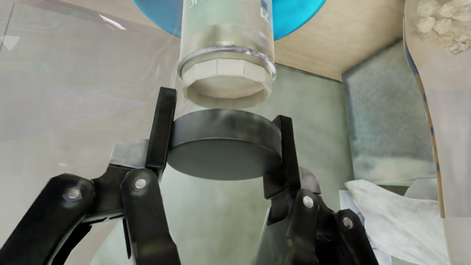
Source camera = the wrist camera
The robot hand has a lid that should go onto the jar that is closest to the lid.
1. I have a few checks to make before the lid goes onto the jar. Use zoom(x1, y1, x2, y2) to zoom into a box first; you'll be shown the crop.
zoom(120, 30, 320, 230)
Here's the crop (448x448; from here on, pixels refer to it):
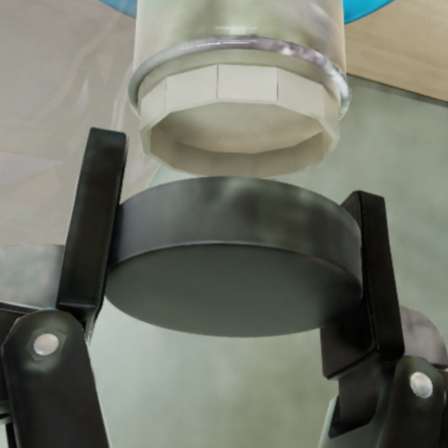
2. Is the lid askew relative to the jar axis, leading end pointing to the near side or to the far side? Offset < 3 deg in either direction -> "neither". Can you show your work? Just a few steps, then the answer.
If it were straight, the lid would be seen about 75° from end-on
It's seen about 64° from end-on
Its back end leans 75 - 64 = 11° to the near side, so its leading end points to the far side
Answer: far side
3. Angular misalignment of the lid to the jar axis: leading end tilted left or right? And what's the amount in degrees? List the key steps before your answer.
Leading end at [234, 241]
10 mm back along its center line: [232, 288]
If it were straight, that would be at [234, 291]
The difference has a component of 1.5 px left
At about 5.13 px/mm, that's 1.5 / 5.13 = 0.3 mm
Its back end leans asin(0.3 / 10) = 2° that way, so its leading end points right
Answer: 2 deg right
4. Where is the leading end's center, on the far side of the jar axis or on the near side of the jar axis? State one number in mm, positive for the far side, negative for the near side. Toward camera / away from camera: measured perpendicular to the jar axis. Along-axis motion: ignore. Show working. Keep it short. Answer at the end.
Leading end at [234, 241], jar at [239, 146]
Gap along the axis ≈ 23.6 mm
Pushed straight on, it lands at [235, 134]
Its miss has a component of 11.6 px to the near side
Scale that way ≈ 1.94 px/mm
Offset = 11.6 / 1.94 = 6.0 mm
Answer: -6.0
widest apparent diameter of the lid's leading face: 252 px
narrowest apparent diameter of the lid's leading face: 113 px
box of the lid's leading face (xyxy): [108, 175, 360, 288]
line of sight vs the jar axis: 66 deg
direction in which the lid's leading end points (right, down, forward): [0.02, -0.89, 0.46]
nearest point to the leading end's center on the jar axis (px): [238, 249]
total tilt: 11 deg
